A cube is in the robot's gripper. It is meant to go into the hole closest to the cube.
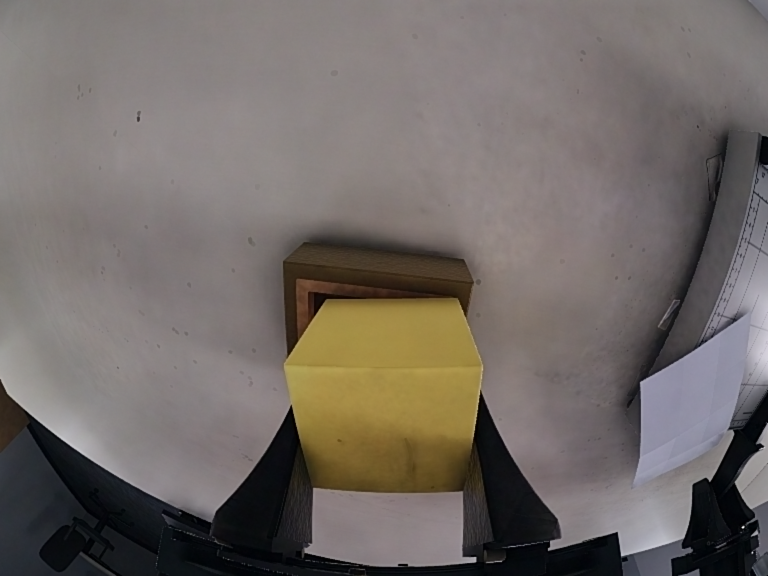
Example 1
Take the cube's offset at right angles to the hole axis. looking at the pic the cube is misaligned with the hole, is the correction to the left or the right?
to the left
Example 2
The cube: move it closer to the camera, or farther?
Farther
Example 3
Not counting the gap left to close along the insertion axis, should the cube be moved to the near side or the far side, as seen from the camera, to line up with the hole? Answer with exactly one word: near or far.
far
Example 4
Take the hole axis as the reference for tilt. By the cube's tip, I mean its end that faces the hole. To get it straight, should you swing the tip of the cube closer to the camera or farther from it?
closer
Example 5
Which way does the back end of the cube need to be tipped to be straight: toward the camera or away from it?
The back end needs to be tipped away from the camera.
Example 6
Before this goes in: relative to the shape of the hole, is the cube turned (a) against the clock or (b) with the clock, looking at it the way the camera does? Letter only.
a
